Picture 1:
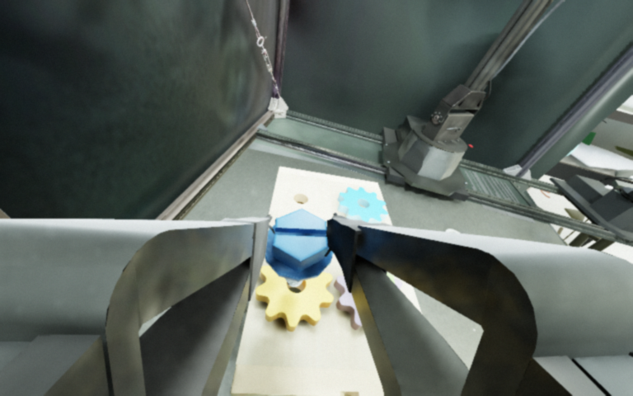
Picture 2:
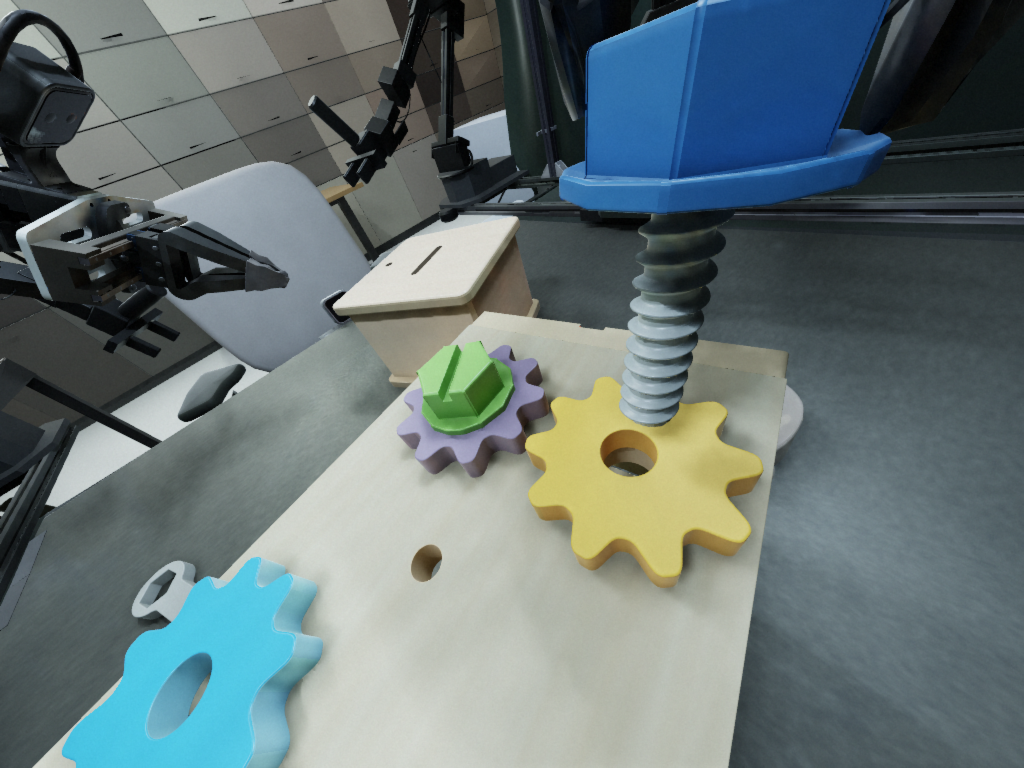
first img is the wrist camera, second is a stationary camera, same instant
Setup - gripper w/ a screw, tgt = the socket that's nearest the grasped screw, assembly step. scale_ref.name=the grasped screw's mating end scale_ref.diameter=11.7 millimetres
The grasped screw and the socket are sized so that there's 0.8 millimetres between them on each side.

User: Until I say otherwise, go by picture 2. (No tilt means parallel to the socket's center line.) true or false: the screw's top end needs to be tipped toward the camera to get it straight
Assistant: true

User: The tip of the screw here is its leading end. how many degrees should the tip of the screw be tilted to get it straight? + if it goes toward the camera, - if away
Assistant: -6.9°

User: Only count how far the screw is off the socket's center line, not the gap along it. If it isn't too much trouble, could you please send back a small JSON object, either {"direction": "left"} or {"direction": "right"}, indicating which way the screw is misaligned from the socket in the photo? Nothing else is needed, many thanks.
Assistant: {"direction": "right"}

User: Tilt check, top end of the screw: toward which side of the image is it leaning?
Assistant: Right

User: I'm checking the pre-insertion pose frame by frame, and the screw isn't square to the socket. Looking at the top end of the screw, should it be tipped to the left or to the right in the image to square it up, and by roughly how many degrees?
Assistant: To the left, about 6.2°

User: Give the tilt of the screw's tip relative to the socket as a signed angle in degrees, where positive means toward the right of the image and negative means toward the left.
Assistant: -6.2°

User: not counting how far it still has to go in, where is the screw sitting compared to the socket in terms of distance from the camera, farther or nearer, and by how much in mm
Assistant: farther, 2.7 mm
